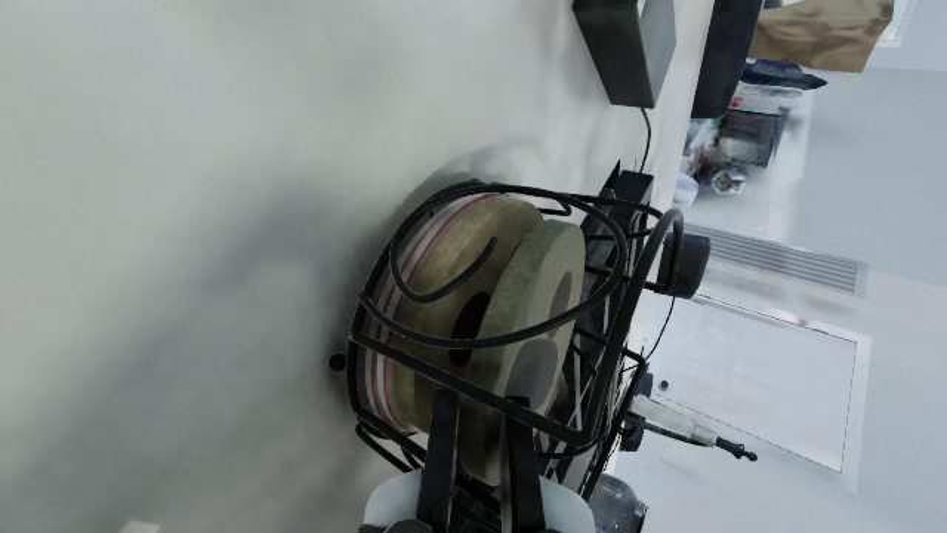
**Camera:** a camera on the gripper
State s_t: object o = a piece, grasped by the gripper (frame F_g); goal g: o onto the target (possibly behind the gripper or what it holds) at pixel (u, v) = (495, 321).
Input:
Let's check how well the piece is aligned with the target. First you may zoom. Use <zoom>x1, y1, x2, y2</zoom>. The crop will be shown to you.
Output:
<zoom>230, 40, 660, 470</zoom>
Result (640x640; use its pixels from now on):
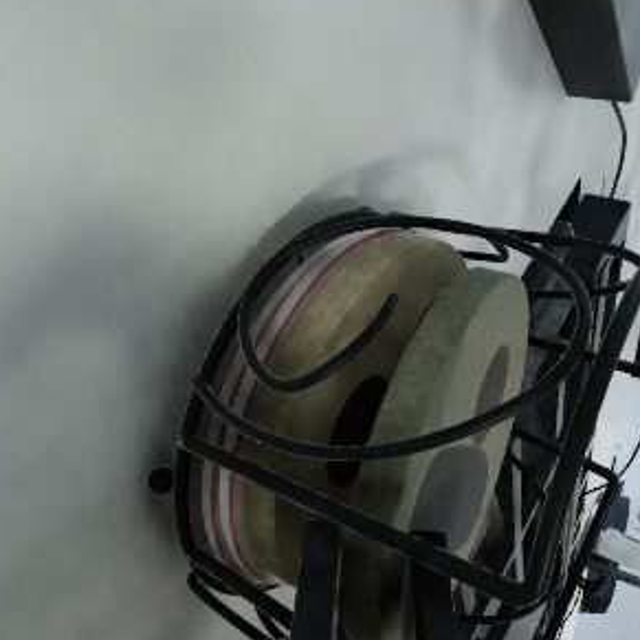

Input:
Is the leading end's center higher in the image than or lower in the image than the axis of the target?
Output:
Lower

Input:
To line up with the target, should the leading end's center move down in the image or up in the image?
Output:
Up

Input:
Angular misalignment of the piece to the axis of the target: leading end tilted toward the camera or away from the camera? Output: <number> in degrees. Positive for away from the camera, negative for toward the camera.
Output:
-3

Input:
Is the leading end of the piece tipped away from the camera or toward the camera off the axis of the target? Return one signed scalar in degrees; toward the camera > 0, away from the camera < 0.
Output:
+3
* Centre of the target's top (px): (395, 419)
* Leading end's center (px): (434, 453)
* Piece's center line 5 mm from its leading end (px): (452, 459)
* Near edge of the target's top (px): (308, 379)
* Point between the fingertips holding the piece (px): (372, 556)
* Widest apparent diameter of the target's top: 378 px
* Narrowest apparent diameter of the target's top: 151 px
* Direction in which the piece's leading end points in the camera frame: [-0.88, -0.25, 0.41]
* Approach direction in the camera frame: [-0.83, -0.30, 0.47]
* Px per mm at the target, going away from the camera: 1.4
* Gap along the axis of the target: 14 mm
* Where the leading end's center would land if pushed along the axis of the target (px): (389, 433)
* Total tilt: 5°
